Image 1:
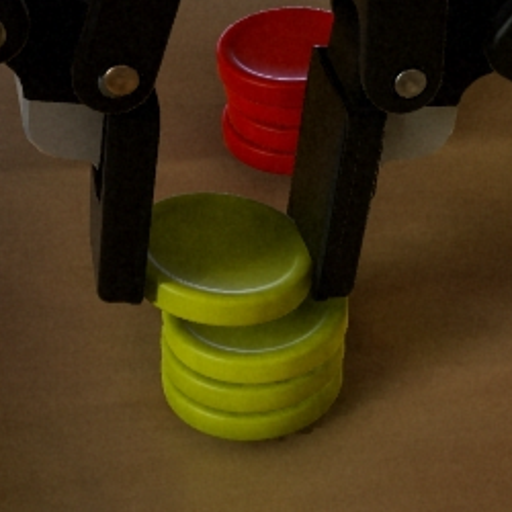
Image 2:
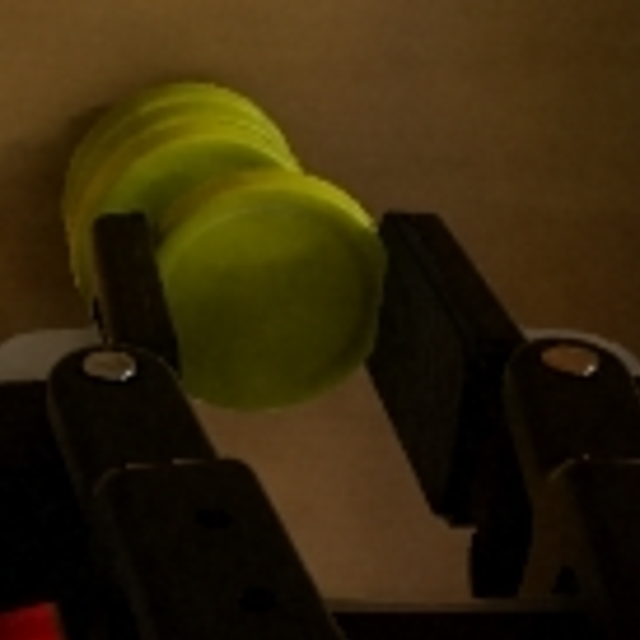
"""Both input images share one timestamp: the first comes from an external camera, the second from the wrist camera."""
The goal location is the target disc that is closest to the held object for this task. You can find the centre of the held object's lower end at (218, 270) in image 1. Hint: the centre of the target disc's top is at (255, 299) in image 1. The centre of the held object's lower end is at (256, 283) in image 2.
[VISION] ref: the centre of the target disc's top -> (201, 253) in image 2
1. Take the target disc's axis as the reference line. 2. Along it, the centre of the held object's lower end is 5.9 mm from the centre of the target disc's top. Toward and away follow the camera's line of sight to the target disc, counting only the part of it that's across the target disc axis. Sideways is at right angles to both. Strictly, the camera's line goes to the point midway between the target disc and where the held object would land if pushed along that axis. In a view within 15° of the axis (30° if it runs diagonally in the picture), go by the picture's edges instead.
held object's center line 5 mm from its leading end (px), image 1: (221, 246)
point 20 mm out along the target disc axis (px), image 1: (248, 205)
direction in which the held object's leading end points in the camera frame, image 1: [-0.18, 0.77, 0.61]
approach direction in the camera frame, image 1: [-0.01, 0.74, 0.67]
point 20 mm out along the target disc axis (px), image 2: (252, 325)
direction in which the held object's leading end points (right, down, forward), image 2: [-0.04, -0.48, 0.88]
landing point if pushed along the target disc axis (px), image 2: (241, 264)
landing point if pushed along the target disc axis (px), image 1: (220, 297)
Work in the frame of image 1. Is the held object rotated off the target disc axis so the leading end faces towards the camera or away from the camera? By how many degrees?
2.4 degrees towards
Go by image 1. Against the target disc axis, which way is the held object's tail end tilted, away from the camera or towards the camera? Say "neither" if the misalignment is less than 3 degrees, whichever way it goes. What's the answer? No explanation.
neither
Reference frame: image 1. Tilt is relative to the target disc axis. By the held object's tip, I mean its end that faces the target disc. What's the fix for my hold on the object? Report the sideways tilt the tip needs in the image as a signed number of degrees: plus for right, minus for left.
10.2°
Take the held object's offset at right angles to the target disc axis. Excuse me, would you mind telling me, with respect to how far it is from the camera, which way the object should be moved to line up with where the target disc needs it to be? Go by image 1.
Nearer the camera
